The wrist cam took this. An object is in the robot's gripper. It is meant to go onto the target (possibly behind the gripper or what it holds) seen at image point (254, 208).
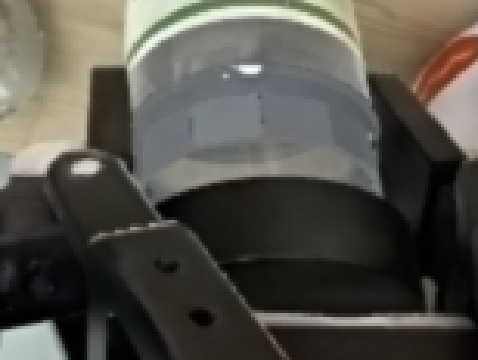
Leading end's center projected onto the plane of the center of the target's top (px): (257, 218)
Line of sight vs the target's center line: 60°
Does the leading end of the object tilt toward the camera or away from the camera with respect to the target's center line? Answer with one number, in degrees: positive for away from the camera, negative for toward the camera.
-1
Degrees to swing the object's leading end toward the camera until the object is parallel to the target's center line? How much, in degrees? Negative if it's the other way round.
-1
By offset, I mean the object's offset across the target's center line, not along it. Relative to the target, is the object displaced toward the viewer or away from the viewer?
Away from the viewer
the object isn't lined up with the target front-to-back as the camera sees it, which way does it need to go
forward, toward the camera
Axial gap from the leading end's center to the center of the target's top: 0.007 m
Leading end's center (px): (260, 252)
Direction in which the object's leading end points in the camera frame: [0.00, -0.75, 0.66]
